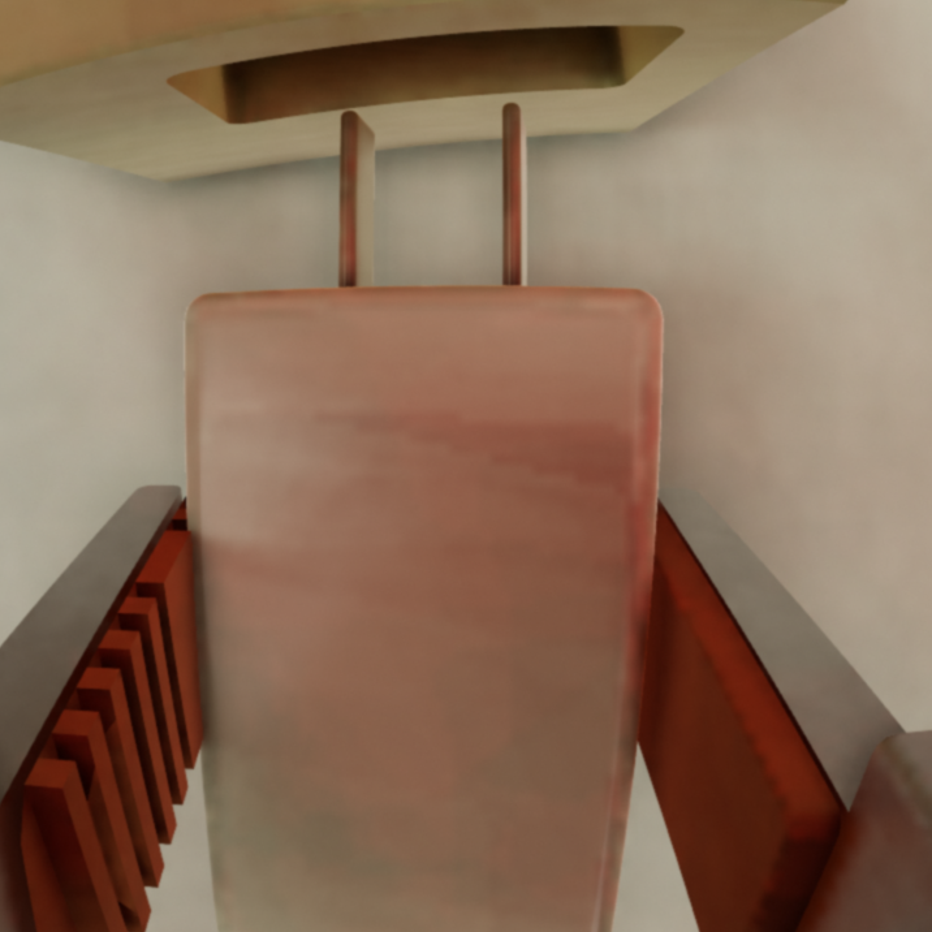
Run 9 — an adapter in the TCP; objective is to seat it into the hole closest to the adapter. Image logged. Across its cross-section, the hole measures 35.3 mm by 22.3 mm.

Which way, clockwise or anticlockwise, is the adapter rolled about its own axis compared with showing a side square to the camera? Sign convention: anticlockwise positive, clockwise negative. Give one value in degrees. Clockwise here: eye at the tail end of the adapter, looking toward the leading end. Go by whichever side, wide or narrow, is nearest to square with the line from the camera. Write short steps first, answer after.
Across its leading end, its midline runs from (350, 120) to (523, 113)
Square to the camera, that would run from (347, 116) to (523, 117)
So it's rolled about 10° anticlockwise
=> 10

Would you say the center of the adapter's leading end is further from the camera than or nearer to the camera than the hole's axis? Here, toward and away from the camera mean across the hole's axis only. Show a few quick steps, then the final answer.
Leading end at (435, 115), hole at (426, 73)
Gap along the axis ≈ 3.0 mm
Pushed straight in, it lands at (431, 80)
Its miss has a component of 7.7 px further from the camera
Scale that way ≈ 2.67 px/mm
Offset = 7.7 / 2.67 = 2.9 mm
=> further

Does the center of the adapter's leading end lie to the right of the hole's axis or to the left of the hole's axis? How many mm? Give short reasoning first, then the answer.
Leading end at (435, 115), hole at (426, 73)
Gap along the axis ≈ 3.0 mm
Pushed straight in, it lands at (431, 80)
Its miss has a component of 4.1 px to the right
Scale that way ≈ 12.85 px/mm
Offset = 4.1 / 12.85 = 0.3 mm
=> right, 0.3 mm

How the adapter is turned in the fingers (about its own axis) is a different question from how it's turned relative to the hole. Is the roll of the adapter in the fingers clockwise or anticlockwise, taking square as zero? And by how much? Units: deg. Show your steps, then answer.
Across its leading end, its midline runs from (350, 120) to (523, 113)
Square in the fingers, that would run from (347, 115) to (523, 118)
So it's rolled about 12° anticlockwise
=> anticlockwise, 12°

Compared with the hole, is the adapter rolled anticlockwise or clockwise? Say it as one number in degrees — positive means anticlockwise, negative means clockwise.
10

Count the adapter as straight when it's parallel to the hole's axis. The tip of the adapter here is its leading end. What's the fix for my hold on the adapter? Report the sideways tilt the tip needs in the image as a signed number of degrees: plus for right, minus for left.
-6°

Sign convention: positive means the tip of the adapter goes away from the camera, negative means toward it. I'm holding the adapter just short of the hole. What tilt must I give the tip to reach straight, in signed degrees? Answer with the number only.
-8

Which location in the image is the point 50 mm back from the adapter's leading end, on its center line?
(427, 723)

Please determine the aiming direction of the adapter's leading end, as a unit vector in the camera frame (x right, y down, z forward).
[0.01, -0.98, -0.18]

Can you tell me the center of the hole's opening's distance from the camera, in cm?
6.8 cm

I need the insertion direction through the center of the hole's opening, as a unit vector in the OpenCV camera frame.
[-0.11, -0.94, -0.31]

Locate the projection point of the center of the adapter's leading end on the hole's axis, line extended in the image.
(430, 109)

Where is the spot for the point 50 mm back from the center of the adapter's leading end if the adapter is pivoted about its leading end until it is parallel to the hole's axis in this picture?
(489, 687)
